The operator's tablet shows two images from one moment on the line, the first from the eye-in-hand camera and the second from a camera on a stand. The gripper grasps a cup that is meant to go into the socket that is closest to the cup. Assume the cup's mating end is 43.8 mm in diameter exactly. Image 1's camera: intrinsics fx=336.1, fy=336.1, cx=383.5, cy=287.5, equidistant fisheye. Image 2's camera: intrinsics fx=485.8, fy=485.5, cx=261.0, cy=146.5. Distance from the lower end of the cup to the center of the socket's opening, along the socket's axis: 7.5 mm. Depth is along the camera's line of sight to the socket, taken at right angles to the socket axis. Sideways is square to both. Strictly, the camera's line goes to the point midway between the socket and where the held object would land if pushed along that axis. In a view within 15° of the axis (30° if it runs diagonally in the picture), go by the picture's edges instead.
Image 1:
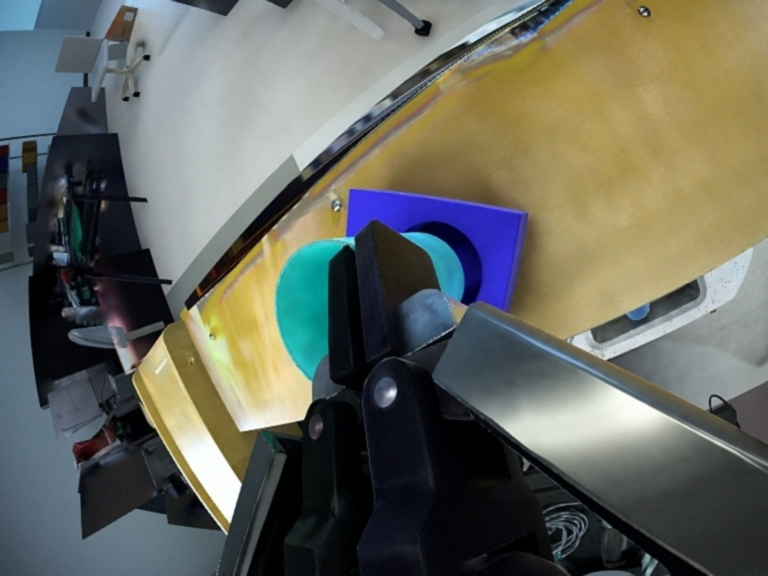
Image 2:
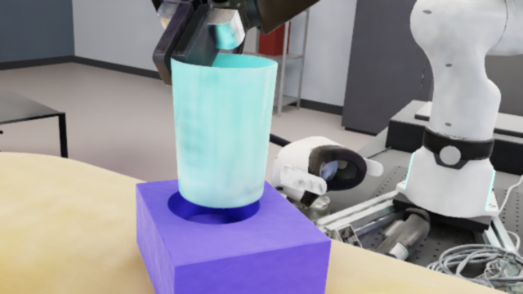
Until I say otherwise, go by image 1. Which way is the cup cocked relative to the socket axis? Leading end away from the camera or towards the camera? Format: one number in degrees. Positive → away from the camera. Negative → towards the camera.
0

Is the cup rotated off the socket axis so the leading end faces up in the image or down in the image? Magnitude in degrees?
0°

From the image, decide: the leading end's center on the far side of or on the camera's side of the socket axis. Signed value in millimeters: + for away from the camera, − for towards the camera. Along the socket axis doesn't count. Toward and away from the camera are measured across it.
3.7
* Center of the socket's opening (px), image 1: [432, 272]
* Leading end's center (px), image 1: [420, 279]
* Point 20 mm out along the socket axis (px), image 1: [415, 281]
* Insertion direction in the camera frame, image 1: [0.49, -0.23, 0.84]
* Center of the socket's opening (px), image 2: [214, 202]
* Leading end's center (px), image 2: [221, 190]
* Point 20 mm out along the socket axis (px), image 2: [215, 166]
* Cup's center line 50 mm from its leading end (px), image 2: [225, 93]
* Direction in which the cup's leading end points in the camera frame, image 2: [-0.07, 0.95, 0.32]
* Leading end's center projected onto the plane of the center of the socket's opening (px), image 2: [220, 204]
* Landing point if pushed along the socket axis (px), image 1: [426, 275]
